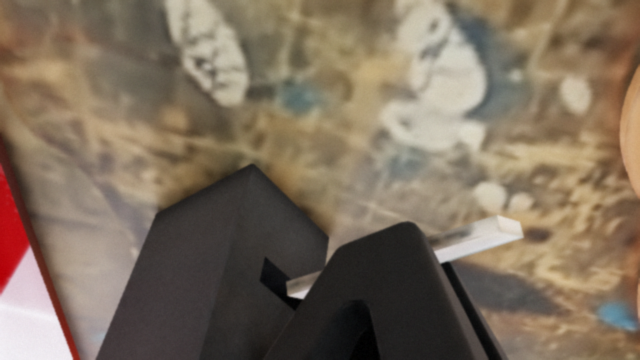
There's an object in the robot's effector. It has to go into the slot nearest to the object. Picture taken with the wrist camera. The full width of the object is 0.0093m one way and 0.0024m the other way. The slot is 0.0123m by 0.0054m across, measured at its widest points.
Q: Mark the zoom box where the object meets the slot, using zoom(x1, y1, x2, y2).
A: zoom(190, 80, 470, 360)
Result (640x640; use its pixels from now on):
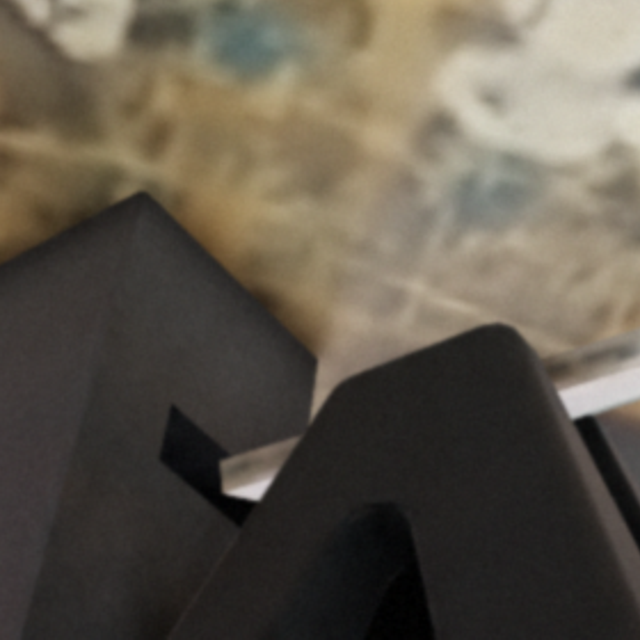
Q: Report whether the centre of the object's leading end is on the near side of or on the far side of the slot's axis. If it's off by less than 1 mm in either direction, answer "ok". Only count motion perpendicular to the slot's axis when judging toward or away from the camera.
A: Near side
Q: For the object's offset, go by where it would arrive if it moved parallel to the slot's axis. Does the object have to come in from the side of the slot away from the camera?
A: No
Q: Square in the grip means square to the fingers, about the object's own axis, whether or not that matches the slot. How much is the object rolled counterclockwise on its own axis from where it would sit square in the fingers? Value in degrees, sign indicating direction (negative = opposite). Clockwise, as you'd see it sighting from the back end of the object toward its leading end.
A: 24.0
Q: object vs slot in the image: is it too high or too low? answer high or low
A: low
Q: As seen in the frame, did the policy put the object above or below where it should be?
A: Below
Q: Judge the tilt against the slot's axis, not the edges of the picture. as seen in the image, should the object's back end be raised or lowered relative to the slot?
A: it should be raised.
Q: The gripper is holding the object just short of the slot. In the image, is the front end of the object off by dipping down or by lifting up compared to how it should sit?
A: up
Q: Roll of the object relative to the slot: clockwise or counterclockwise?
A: Counterclockwise
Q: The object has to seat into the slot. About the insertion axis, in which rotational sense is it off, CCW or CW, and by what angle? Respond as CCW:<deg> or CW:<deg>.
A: CCW:24.6
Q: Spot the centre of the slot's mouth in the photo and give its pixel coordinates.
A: (216, 475)
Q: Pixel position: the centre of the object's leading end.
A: (260, 486)
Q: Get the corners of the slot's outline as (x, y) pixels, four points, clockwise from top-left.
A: (171, 403), (269, 489), (261, 546), (158, 459)
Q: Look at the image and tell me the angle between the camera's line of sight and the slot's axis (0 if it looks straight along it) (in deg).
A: 54.6
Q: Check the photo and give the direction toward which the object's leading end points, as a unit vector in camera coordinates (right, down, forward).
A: [-0.80, 0.34, 0.50]
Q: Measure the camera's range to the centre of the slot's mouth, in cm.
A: 11.3 cm
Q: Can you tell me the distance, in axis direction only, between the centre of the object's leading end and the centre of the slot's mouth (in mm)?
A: 4
